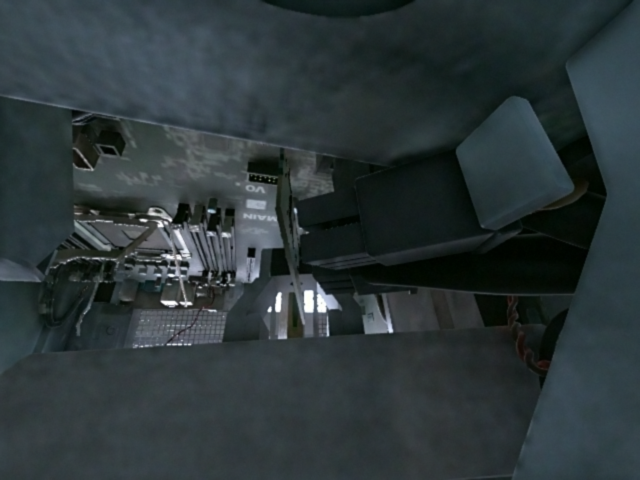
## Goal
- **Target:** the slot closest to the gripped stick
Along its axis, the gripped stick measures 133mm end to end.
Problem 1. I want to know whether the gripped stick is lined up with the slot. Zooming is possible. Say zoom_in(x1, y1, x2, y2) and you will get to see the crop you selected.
zoom_in(240, 200, 410, 370)
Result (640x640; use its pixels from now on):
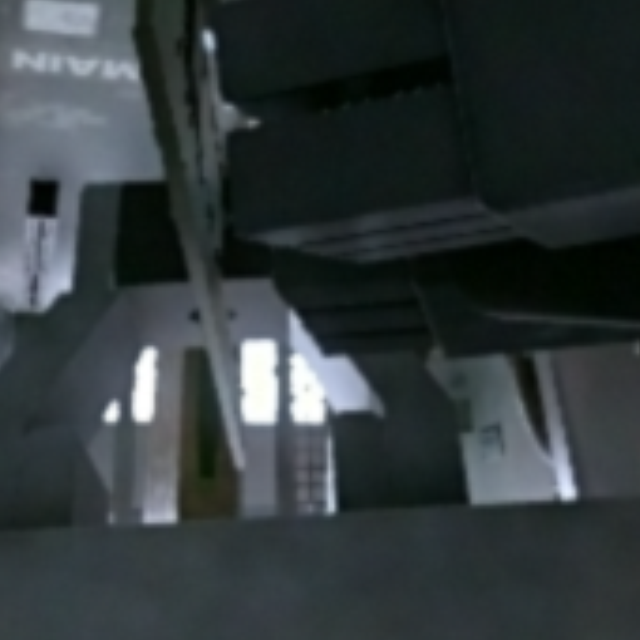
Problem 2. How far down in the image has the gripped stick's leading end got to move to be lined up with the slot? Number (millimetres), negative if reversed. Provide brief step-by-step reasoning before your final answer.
Leading end at (241, 391), slot at (208, 405)
Gap along the axis ≈ 33.3 mm
Pushed straight in, it lands at (209, 418)
Its miss has a component of 12.2 px down in the image
Scale that way ≈ 4.38 px/mm
Offset = 12.2 / 4.38 = 2.8 mm
=> -2.8
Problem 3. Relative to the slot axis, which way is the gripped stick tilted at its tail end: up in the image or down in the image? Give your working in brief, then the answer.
Leading end at (241, 391)
50 mm back along its center line: (222, 290)
If it were straight, that would be at (311, 330)
The difference has a component of 37.9 px up in the image
At about 6.22 px/mm, that's 37.9 / 6.22 = 6.1 mm
Its tail end leans asin(6.1 / 50) = 7° that way, so its leading end points down in the image
=> up
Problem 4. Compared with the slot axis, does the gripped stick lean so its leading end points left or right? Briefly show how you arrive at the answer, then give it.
Leading end at (241, 391)
50 mm back along its center line: (222, 290)
If it were straight, that would be at (311, 330)
The difference has a component of 86.4 px left
At about 6.2 px/mm, that's 86.4 / 6.2 = 13.9 mm
Its tail end leans asin(13.9 / 50) = 16° that way, so its leading end points right
=> right
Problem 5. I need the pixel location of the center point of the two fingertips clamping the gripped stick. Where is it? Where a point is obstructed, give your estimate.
(212, 193)
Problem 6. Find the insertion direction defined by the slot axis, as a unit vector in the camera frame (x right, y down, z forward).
[-0.27, 0.41, 0.87]
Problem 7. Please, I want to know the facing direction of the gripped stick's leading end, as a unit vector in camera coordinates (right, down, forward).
[0.01, 0.53, 0.85]
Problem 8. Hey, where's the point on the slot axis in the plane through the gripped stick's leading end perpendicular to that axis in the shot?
(239, 377)
